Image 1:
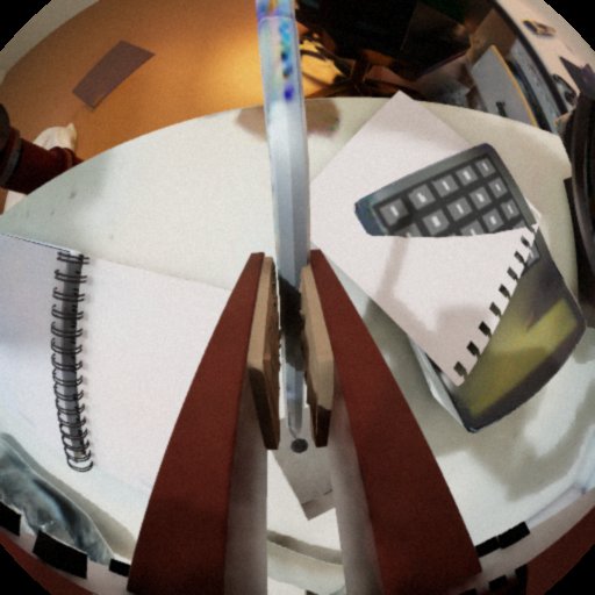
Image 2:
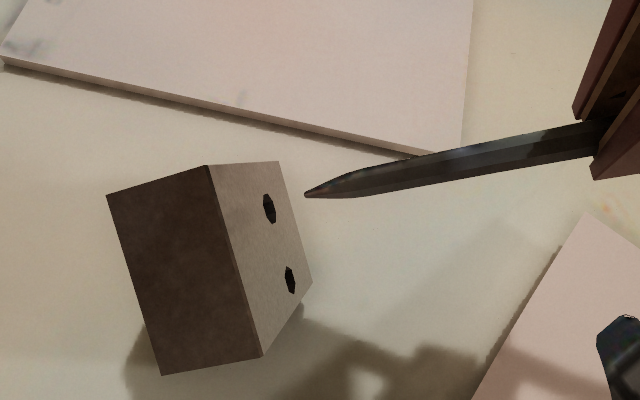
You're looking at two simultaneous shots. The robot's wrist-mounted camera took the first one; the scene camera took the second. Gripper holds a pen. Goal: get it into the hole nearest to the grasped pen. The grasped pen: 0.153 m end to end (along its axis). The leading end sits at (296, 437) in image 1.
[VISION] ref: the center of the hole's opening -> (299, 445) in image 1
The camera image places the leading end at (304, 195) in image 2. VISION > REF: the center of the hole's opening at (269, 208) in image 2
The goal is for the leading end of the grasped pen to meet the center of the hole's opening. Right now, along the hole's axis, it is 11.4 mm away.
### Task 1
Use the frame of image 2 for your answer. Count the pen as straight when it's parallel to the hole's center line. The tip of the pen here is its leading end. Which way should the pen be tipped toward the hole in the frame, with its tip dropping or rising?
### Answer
dropping
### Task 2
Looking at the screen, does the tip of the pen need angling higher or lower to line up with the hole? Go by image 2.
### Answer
Lower
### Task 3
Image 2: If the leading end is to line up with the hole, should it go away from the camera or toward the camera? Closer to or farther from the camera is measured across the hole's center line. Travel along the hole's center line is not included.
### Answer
Away
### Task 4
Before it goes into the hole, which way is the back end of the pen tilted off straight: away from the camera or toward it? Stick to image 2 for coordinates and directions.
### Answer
The back end is tilted 10° toward the camera.
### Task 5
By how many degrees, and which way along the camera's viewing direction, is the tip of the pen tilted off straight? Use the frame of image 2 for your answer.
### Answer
10° away from the camera
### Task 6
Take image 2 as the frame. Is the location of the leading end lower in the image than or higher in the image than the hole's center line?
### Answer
Higher
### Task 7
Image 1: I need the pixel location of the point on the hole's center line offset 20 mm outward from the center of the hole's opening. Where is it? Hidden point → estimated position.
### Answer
(293, 422)
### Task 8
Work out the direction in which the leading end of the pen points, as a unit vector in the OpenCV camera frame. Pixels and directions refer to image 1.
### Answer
[0.03, 0.83, 0.56]
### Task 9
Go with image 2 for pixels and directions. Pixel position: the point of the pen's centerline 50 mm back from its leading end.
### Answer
(502, 152)
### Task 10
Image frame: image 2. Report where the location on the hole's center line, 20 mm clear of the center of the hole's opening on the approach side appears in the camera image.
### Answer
(337, 190)
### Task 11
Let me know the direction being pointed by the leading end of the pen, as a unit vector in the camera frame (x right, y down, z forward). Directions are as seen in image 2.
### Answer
[-0.90, 0.19, 0.39]
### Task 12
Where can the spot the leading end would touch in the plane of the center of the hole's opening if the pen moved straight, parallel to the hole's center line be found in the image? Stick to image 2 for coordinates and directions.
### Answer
(265, 205)
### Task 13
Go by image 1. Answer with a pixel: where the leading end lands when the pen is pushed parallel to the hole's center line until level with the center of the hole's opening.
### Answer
(299, 450)
